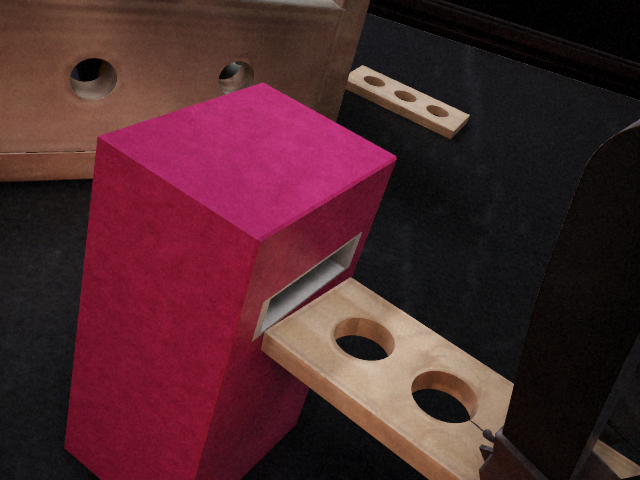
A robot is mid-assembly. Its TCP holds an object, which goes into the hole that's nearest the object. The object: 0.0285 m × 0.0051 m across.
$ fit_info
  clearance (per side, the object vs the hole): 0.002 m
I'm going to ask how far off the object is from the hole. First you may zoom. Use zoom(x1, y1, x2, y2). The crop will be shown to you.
zoom(170, 100, 550, 480)
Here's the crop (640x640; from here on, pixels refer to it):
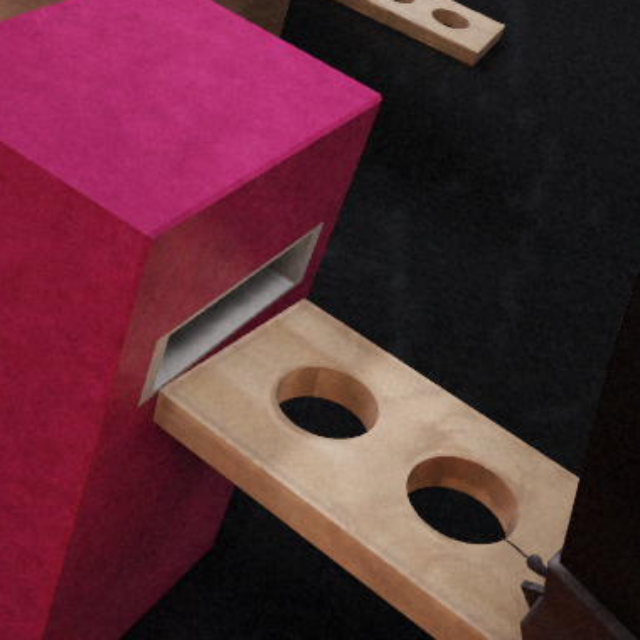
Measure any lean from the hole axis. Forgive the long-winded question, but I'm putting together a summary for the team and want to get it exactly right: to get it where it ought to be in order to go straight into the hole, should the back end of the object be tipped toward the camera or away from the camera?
Away
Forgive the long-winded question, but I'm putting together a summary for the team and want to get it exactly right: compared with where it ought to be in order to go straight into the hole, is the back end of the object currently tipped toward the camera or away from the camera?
Toward
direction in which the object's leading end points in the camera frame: [-0.75, -0.48, 0.45]
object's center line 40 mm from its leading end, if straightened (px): (508, 541)
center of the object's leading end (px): (231, 355)
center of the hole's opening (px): (237, 307)
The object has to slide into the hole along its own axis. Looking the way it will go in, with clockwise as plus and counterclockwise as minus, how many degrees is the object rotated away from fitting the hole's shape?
-2°
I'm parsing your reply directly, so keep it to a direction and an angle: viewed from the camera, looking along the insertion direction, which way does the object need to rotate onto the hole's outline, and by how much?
clockwise 2°
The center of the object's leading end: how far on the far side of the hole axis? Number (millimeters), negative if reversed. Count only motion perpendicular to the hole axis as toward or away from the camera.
+2.8
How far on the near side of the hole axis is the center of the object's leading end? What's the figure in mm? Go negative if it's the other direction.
-2.8
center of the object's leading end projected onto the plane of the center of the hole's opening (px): (219, 347)
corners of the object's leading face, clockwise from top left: (156, 388), (304, 297), (296, 327), (150, 420)
